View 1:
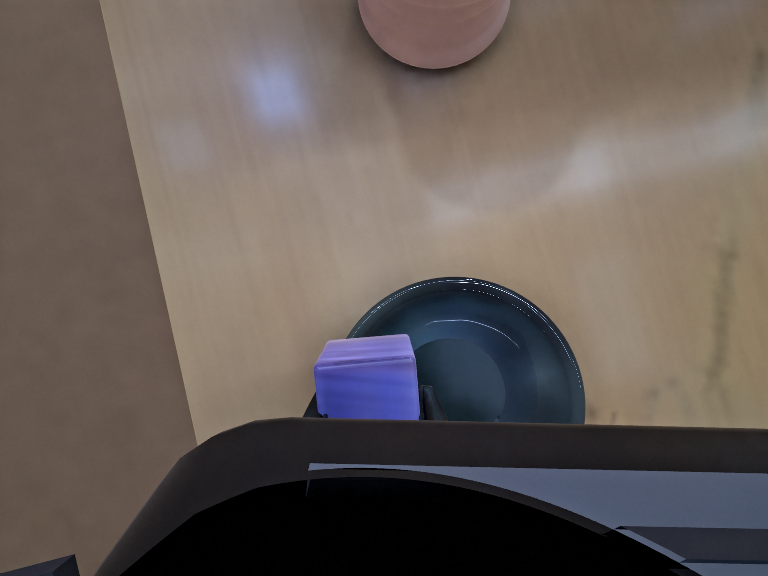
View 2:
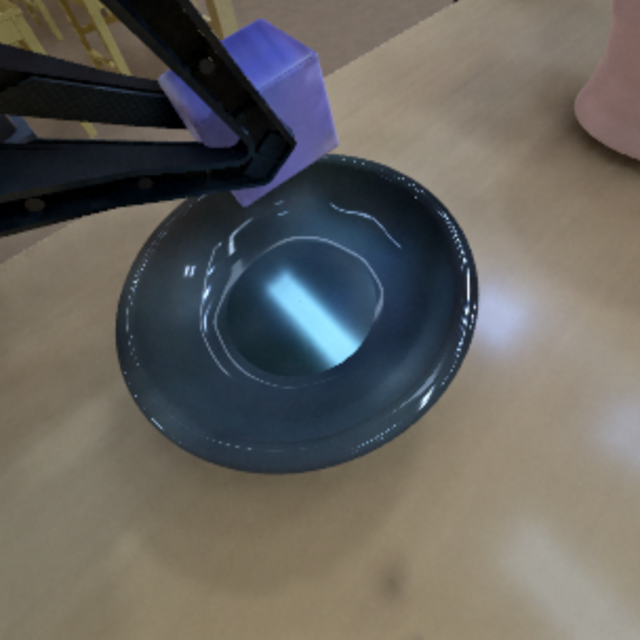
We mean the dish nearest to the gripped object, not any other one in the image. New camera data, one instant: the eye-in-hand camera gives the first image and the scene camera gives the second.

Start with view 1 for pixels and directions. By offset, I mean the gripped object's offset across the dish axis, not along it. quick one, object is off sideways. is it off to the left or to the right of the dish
to the left
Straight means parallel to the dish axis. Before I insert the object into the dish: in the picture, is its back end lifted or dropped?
Dropped
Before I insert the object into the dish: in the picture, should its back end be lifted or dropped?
Lifted
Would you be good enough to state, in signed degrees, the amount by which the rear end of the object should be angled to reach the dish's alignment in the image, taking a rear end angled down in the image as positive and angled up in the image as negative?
-8°
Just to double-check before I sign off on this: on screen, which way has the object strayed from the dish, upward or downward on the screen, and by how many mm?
Upward, 10.6 mm
